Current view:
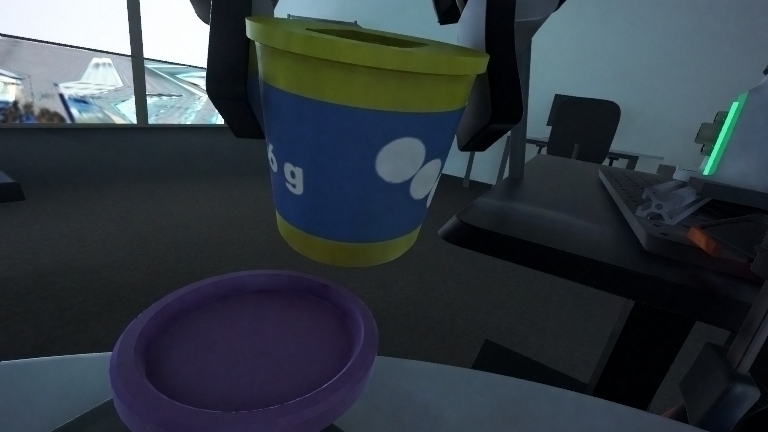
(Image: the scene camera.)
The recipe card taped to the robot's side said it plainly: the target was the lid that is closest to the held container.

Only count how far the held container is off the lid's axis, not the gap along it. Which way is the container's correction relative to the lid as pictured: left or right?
Left
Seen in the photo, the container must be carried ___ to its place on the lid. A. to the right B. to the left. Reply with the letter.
B
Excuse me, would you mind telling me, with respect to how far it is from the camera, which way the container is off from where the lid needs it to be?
Too far from the camera
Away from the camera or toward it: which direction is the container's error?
Away from the camera.
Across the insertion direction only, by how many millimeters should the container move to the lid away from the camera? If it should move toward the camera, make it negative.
-23.3 mm
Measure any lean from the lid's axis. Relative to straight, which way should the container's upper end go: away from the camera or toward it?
Its upper end should go away from the camera.
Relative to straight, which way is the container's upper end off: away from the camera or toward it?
Its upper end is off toward the camera.
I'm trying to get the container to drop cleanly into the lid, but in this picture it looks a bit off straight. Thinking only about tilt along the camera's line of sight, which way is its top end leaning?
Toward the camera
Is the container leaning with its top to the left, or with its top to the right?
Top to the left
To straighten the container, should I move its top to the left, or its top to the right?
Top to the right
